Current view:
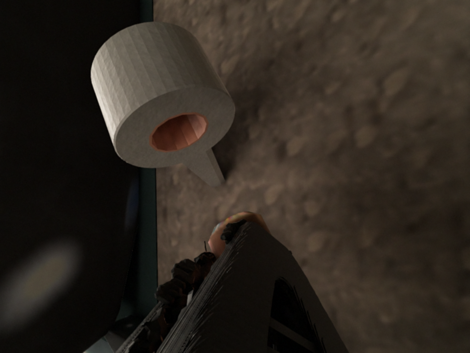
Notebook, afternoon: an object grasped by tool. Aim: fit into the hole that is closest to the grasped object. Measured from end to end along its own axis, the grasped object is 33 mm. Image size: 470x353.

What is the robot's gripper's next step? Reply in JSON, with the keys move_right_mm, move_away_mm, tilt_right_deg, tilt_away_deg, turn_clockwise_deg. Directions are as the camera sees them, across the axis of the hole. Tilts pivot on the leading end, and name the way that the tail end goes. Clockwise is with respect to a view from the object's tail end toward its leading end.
{"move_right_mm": -2.9, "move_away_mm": -0.1, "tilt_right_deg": 0, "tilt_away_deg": 5, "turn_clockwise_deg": 0}
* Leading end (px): (232, 222)
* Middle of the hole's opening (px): (179, 133)
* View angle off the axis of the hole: 57.2 degrees
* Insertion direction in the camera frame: [-0.43, -0.84, 0.34]
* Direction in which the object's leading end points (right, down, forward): [-0.43, -0.80, 0.42]
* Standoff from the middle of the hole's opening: 0.0327 m
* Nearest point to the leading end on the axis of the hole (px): (222, 226)
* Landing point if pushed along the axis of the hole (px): (188, 130)
